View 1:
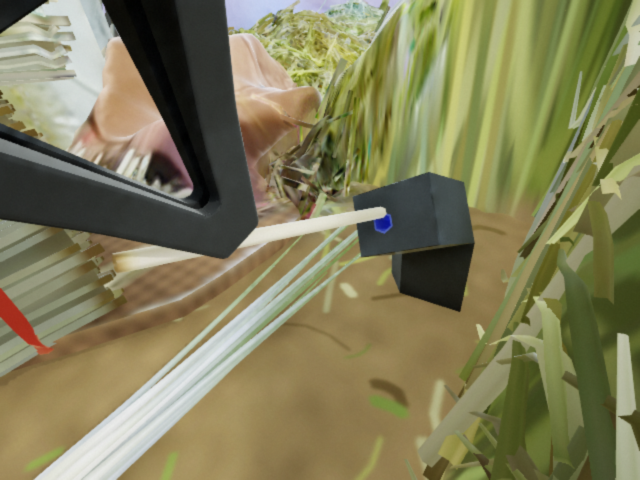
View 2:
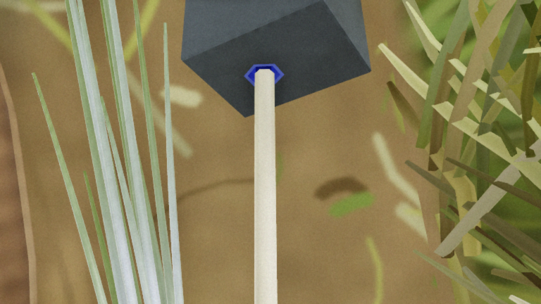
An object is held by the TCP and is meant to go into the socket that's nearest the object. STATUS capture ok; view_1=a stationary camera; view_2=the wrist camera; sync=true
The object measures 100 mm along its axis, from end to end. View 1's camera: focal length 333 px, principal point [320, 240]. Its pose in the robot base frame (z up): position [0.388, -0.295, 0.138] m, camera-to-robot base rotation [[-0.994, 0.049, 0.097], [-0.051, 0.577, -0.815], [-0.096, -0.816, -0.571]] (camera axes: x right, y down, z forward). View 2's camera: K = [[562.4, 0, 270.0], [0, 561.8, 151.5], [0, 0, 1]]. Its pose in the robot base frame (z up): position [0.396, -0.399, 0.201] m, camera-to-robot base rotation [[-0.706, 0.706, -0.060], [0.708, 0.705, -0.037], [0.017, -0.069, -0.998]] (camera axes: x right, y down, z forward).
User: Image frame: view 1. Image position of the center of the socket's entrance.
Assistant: [382, 222]
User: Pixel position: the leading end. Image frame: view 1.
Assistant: [382, 212]
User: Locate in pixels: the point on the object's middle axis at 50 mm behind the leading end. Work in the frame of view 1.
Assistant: [288, 230]
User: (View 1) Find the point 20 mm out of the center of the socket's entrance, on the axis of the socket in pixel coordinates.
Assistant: [354, 221]
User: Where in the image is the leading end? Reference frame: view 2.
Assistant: [264, 73]
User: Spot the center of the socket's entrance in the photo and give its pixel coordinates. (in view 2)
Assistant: [264, 75]
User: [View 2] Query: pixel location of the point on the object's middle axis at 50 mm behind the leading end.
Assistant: [265, 279]
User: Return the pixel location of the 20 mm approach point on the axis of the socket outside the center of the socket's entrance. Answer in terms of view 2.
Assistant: [265, 141]
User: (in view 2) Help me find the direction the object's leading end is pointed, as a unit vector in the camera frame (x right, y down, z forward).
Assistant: [-0.01, -0.93, 0.37]
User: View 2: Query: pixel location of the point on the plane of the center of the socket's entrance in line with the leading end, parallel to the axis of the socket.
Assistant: [264, 63]
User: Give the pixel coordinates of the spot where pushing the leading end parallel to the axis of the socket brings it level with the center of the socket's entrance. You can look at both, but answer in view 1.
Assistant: [386, 212]
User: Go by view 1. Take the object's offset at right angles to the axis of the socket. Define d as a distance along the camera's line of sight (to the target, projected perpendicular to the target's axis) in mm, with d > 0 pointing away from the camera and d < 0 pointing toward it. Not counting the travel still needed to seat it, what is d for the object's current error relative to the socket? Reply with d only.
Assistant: -1.4
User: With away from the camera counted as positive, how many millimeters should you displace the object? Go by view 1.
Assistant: 1.4 mm
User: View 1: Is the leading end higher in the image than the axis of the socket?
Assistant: Yes
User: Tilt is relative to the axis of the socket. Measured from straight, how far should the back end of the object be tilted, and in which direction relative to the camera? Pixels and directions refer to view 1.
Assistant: 3°, toward the camera
